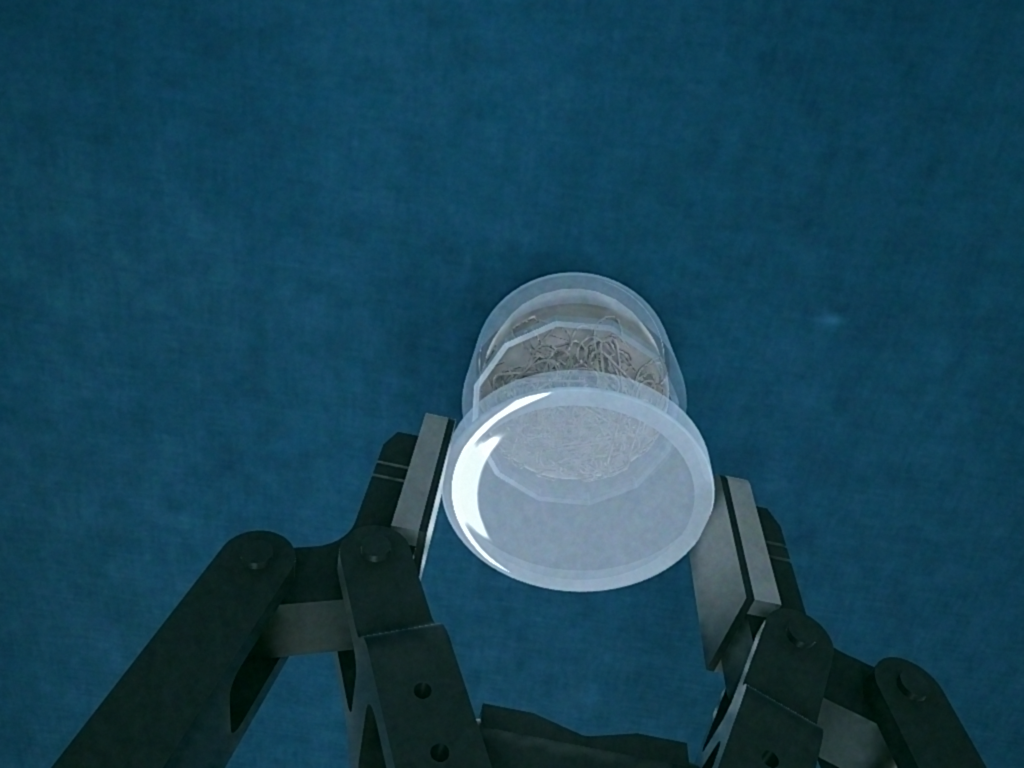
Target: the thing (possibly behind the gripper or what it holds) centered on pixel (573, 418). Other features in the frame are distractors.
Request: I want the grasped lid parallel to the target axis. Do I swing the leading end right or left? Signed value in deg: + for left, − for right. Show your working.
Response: Leading end at (575, 479)
10 mm back along its center line: (575, 510)
If it were straight, that would be at (576, 504)
The difference has a component of 1.6 px left
At about 4.62 px/mm, that's 1.6 / 4.62 = 0.3 mm
Its back end leans asin(0.3 / 10) = 2° that way, so its leading end points right
Answer: 2
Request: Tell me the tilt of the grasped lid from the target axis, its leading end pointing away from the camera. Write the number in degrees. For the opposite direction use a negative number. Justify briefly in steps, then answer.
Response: If it were straight, the grasped lid would be seen about 32° from end-on
It's seen about 41° from end-on
Its back end leans 41 - 32 = 9° farther from the camera, so its leading end points closer to the camera
Answer: -9
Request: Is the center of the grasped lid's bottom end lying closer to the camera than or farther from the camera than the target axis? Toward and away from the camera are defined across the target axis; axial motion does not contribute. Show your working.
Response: Leading end at (575, 479), target at (573, 418)
Gap along the axis ≈ 25.6 mm
Pushed straight on, it lands at (574, 427)
Its miss has a component of 9.0 px farther from the camera
Scale that way ≈ 3.44 px/mm
Offset = 9.0 / 3.44 = 2.6 mm
Answer: Farther
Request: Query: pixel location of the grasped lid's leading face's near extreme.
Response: (571, 369)
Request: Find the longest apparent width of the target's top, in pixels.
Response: 207 px
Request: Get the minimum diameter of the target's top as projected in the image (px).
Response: 182 px
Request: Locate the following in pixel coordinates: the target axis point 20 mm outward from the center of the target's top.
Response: (574, 457)
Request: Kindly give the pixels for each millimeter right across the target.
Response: 3.9
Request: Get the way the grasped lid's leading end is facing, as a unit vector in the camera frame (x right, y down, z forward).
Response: [0.08, -0.56, 0.82]
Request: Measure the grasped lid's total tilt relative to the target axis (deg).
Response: 10°
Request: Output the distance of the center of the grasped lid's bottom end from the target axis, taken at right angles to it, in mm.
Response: 2.6 mm
